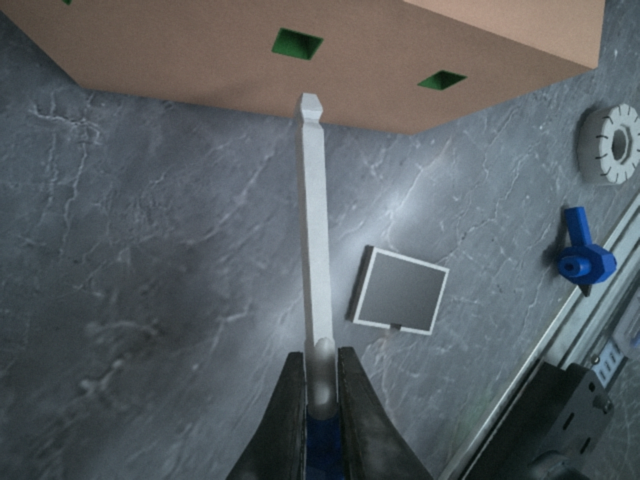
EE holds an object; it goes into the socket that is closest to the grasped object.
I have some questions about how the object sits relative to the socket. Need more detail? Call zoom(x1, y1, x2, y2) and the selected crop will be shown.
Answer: zoom(170, 0, 420, 250)
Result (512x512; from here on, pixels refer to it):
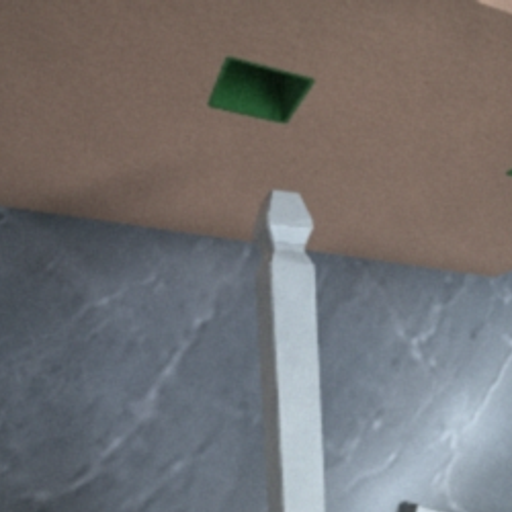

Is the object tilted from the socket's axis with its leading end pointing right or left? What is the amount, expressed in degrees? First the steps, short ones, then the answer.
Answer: Leading end at [280, 196]
30 mm back along its center line: [290, 402]
If it were straight, that would be at [277, 402]
The difference has a component of 13.1 px right
At about 6.56 px/mm, that's 13.1 / 6.56 = 2.0 mm
Its rear end leans asin(2.0 / 30) = 4° that way, so its leading end points left
Final answer: Left, 4 degrees

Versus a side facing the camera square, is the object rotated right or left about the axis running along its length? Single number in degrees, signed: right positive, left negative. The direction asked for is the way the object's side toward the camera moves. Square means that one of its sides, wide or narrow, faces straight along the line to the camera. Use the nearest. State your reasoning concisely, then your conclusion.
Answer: Across its leading end, its midline runs from [262, 194] to [297, 198]
Square to the camera, that would run from [262, 196] to [298, 195]
So it's rolled about 21° right
Final answer: 21

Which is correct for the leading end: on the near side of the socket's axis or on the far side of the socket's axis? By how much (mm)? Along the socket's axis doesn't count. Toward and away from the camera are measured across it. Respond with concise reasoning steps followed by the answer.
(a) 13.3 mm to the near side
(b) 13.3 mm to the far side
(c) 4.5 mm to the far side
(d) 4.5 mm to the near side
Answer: Leading end at [280, 196], socket at [259, 93]
Gap along the axis ≈ 11.5 mm
Pushed straight in, it lands at [281, 113]
Its miss has a component of 18.3 px to the far side
Scale that way ≈ 4.03 px/mm
Offset = 18.3 / 4.03 = 4.5 mm
Final answer: c

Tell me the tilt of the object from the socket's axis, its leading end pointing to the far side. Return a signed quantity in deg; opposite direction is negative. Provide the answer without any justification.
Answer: 1

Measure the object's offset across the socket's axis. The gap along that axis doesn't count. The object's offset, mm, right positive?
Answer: 3.1 mm

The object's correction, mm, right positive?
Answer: -3.1 mm
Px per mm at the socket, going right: 7.4
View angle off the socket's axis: 61 degrees
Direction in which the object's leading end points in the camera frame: [-0.05, -0.99, -0.10]
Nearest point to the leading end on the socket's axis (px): [258, 181]
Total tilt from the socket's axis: 4 degrees
